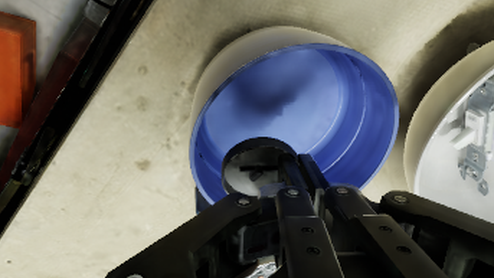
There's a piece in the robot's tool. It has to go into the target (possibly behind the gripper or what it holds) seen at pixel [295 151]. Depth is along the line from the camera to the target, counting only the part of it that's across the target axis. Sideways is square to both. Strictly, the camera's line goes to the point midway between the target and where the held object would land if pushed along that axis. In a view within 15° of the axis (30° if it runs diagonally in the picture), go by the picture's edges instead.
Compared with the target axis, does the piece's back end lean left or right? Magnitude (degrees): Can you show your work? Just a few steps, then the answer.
Leading end at (260, 167)
10 mm back along its center line: (261, 181)
If it were straight, that would be at (264, 180)
The difference has a component of 3.2 px left
At about 2.13 px/mm, that's 3.2 / 2.13 = 1.5 mm
Its back end leans asin(1.5 / 10) = 9° that way, so its leading end points right
So: Left, 9 degrees

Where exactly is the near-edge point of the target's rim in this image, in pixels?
(259, 63)

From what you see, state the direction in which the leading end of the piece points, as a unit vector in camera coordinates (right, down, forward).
[-0.01, -0.64, 0.77]

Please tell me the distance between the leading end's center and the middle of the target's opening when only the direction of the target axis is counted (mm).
5.6 mm

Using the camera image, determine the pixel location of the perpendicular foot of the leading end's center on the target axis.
(299, 157)

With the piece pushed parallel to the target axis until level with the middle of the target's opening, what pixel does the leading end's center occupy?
(257, 161)

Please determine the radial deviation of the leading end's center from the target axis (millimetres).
20.0 mm
